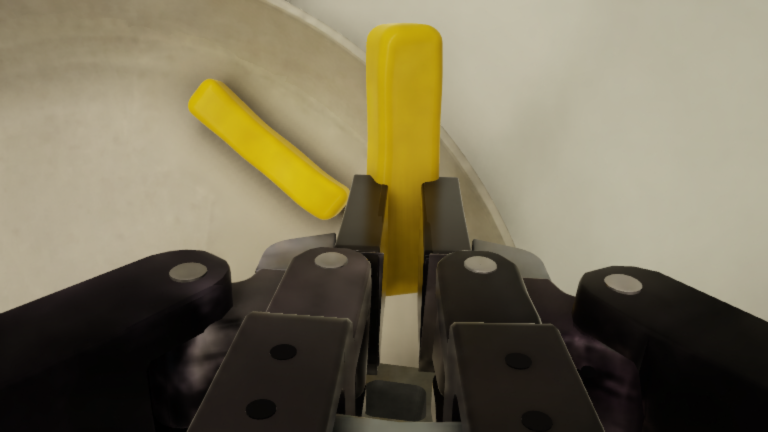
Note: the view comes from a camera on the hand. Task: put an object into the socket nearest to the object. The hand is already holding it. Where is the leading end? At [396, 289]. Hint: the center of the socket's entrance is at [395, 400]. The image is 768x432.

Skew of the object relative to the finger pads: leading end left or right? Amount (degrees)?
0°

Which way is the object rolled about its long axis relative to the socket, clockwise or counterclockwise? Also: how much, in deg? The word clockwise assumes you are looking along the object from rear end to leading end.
21° counterclockwise

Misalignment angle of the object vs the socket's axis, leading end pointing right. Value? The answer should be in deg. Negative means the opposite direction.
+7

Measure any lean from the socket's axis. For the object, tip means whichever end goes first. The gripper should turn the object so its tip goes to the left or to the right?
So the tip goes to the left.

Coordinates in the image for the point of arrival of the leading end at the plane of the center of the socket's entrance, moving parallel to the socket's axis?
[379, 398]

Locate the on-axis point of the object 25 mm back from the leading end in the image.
[400, 174]

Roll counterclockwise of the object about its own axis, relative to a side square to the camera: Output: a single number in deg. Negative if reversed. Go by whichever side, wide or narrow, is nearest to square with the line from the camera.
+22

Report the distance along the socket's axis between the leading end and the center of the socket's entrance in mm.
28.8 mm

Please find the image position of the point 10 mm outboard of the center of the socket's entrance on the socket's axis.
[401, 364]

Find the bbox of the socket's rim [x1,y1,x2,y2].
[362, 380, 426, 421]

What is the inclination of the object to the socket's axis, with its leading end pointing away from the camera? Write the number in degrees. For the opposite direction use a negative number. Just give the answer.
-6

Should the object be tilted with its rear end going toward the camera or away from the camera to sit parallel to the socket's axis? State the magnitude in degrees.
6° toward

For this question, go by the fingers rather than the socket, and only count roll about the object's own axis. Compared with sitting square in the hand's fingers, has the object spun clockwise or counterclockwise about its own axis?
counterclockwise

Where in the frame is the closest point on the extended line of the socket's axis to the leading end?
[413, 292]

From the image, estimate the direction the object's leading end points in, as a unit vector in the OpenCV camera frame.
[-0.02, 0.95, 0.31]
